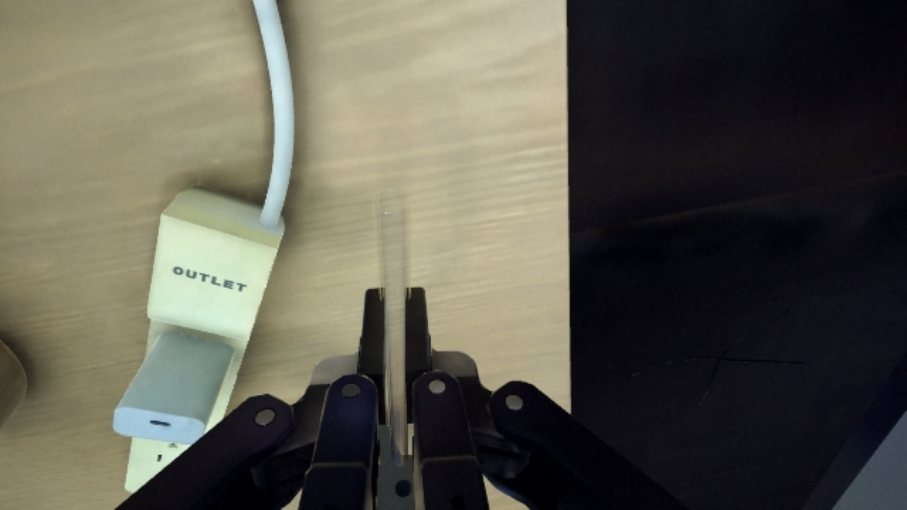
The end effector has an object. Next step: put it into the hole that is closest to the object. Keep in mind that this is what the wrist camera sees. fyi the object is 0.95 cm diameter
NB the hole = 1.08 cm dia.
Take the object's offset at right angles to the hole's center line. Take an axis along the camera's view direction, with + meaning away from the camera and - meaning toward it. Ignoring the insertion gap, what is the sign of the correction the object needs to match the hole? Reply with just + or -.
-
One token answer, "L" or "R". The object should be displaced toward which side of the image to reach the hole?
R
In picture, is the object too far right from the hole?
No
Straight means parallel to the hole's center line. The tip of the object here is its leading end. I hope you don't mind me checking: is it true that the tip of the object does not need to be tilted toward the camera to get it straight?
No
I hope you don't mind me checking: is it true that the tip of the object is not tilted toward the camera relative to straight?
Yes
